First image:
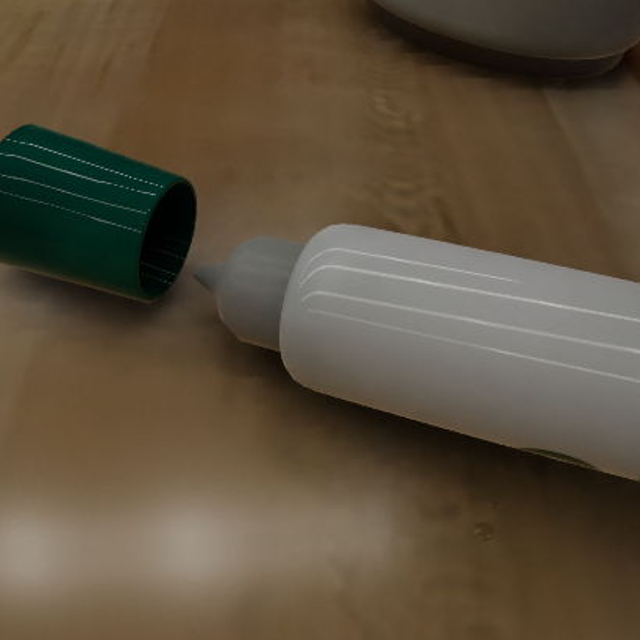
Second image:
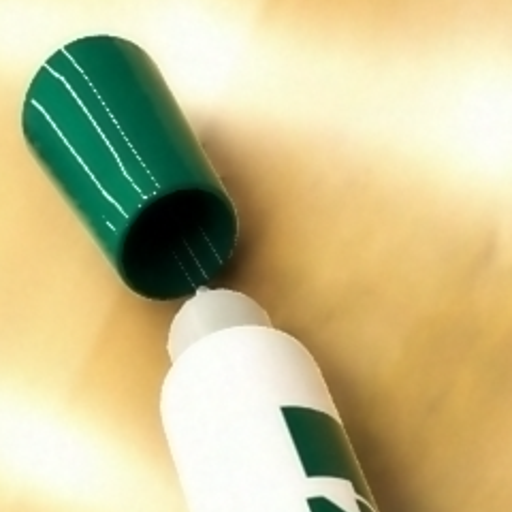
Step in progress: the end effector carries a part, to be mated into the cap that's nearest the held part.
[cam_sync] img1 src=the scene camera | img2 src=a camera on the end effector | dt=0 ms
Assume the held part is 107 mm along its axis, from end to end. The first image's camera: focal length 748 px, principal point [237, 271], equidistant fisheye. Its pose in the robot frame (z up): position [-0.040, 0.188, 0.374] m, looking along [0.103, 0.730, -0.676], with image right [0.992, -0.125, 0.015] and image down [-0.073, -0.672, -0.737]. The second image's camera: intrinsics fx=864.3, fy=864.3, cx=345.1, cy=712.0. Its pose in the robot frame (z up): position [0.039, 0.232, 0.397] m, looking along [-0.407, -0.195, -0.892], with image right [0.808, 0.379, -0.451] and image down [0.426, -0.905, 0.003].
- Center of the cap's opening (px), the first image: [168, 240]
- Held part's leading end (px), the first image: [196, 273]
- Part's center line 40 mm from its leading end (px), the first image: [548, 359]
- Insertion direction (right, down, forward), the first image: [-0.91, -0.29, 0.29]
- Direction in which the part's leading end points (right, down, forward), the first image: [-0.85, -0.20, 0.49]
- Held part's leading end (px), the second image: [202, 289]
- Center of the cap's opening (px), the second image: [179, 246]
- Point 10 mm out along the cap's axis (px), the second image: [219, 310]
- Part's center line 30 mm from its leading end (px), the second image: [276, 493]
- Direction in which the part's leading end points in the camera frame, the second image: [-0.31, -0.87, 0.37]
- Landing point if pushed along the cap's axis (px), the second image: [186, 264]
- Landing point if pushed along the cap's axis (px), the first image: [164, 263]
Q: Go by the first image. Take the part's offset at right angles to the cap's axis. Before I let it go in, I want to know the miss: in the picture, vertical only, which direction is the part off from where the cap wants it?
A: Down
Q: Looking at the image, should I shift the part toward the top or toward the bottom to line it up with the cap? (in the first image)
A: Shift it toward the top of the image.
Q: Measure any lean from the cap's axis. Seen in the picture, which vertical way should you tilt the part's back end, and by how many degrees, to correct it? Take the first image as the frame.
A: Down, 4°
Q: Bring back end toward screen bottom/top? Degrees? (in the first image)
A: Toward screen bottom, 4°
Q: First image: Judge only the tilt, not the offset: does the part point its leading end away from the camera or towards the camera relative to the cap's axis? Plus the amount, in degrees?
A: Away, 12 degrees
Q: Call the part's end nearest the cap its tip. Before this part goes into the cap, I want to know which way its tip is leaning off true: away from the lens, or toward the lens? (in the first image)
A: Away from the lens
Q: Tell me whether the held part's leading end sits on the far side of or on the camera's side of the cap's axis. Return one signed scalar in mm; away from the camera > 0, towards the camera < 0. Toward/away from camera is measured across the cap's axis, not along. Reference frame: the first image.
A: 1.0
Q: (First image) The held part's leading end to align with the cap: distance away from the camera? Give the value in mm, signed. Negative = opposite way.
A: -1.0
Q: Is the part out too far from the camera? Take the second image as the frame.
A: Yes
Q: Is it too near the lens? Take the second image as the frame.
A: No
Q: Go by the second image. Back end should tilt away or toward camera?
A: away
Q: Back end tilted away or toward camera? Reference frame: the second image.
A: toward
